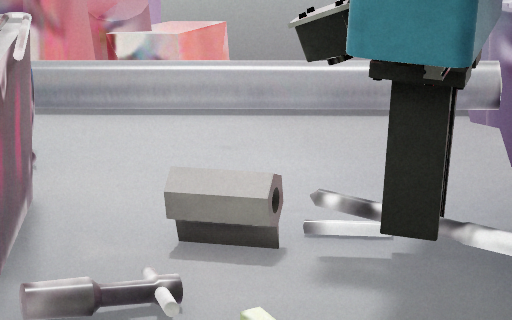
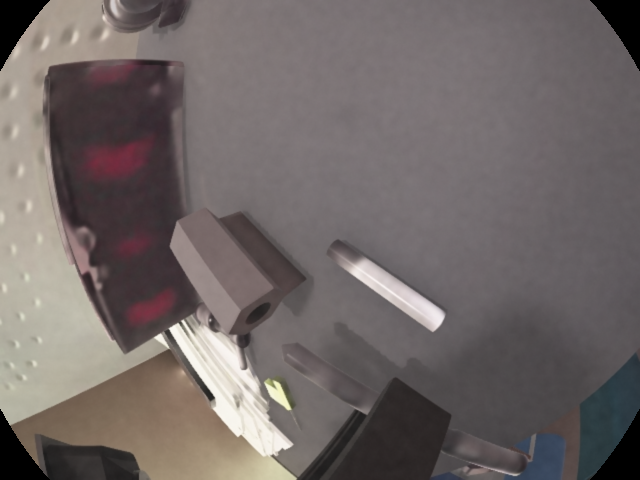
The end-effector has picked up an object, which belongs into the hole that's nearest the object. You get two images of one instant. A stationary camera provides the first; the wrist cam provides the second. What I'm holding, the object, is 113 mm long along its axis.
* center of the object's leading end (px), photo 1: (309, 195)
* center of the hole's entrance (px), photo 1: (275, 200)
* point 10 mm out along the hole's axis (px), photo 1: (298, 201)
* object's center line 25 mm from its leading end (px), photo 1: (367, 209)
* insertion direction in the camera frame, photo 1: [-0.96, -0.06, 0.28]
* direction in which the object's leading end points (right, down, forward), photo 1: [-0.96, -0.23, 0.17]
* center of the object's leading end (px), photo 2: (281, 345)
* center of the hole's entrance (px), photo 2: (258, 313)
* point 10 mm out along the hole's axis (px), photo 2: (276, 335)
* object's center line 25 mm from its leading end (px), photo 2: (348, 389)
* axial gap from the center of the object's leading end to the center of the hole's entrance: 14.4 mm
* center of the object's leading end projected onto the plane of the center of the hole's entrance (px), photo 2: (253, 313)
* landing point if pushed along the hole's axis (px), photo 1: (277, 193)

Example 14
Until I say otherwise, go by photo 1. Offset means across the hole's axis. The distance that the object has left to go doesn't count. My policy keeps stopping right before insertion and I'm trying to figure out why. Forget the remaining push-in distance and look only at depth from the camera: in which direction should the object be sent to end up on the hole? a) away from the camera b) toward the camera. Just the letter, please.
b

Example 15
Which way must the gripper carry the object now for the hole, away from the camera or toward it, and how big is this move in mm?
Toward the camera, 1.7 mm.

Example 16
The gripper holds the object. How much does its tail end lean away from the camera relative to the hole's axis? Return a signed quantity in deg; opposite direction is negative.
6.3

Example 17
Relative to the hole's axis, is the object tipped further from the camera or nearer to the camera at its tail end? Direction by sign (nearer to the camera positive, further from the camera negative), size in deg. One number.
-6.3

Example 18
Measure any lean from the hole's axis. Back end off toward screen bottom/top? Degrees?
Toward screen bottom, 9.6°

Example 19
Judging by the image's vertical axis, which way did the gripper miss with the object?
Up

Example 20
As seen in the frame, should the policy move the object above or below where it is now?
Below
